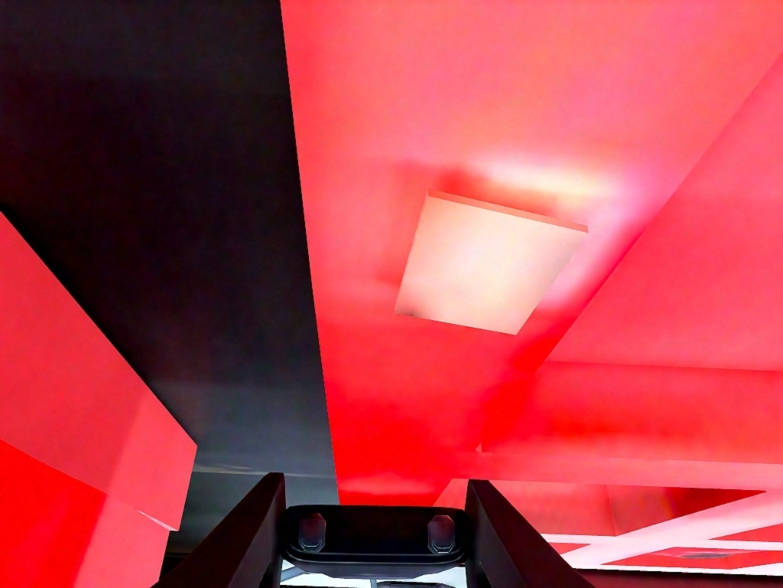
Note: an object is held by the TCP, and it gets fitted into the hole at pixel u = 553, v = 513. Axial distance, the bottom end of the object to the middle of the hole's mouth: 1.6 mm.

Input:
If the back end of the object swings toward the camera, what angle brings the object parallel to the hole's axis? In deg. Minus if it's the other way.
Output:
1
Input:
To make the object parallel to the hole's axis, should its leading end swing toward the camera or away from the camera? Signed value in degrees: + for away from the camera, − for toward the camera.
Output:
1
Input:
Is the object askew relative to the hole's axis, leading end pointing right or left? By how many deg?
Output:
left, 1°
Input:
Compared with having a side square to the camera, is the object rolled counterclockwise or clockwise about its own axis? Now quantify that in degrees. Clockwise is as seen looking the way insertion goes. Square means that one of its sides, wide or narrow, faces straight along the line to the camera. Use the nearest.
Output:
clockwise, 1°
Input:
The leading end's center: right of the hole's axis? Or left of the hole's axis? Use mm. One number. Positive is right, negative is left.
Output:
-35.2
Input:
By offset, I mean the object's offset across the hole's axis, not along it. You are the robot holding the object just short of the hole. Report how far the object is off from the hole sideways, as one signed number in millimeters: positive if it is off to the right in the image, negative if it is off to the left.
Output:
-35.2 mm
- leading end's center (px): (374, 519)
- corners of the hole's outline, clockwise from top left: (450, 475), (771, 488), (616, 536), (415, 529)
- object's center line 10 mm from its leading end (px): (373, 575)
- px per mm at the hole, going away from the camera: 1.1
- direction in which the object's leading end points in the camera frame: [0.01, -0.88, 0.47]
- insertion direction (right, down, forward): [0.03, -0.87, 0.49]
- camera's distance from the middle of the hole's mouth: 12.5 cm
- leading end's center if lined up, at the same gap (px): (554, 522)
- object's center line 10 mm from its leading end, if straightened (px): (371, 574)
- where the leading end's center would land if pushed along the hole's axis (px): (374, 511)
